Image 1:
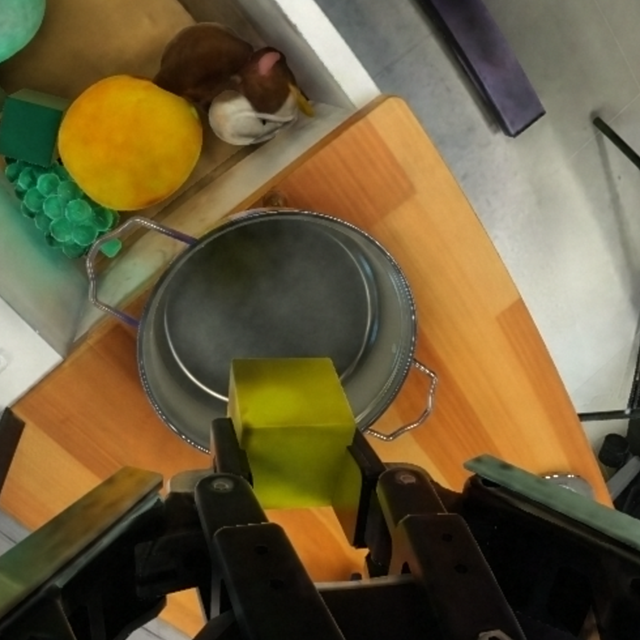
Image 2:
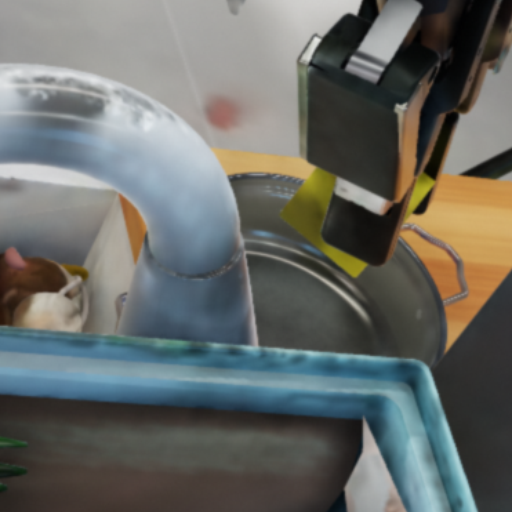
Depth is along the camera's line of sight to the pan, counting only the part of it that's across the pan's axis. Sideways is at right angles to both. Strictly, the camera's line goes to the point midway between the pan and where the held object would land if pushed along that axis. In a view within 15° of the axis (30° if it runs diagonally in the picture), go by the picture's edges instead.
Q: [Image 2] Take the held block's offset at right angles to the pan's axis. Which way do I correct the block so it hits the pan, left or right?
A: right
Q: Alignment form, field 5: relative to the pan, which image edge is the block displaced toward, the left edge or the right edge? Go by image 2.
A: Left edge
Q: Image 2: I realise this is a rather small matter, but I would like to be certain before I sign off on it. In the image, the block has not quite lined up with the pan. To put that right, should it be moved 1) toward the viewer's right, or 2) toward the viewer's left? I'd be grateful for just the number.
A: 1
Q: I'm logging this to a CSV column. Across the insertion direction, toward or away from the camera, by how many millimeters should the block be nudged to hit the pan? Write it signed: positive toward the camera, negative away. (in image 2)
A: -8.0
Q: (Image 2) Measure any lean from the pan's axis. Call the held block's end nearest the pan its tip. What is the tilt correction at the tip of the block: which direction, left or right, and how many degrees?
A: Right, 7°
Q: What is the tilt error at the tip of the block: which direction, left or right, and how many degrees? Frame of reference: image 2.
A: Left, 7°
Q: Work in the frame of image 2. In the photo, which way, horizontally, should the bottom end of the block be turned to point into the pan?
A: Right
